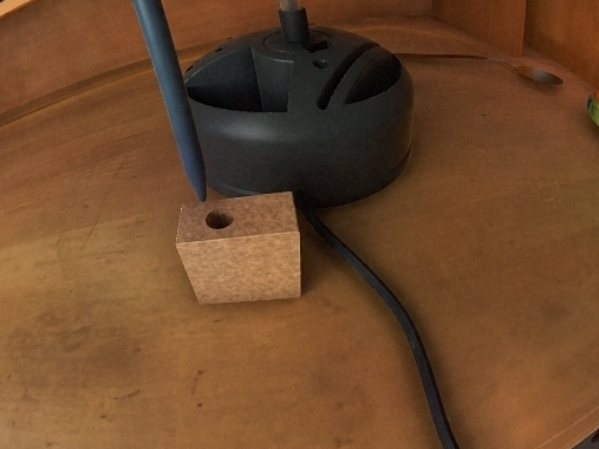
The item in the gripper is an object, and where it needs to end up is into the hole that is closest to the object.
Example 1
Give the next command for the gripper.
Move the object 5 mm right and 10 mm toward the camera. Then push it straight in.

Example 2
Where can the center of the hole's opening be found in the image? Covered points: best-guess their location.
(219, 218)

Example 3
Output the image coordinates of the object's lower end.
(203, 201)

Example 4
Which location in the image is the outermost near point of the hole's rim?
(222, 228)

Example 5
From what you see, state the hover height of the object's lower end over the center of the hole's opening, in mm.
3

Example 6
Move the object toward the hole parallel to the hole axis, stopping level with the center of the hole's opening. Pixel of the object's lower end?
(205, 206)
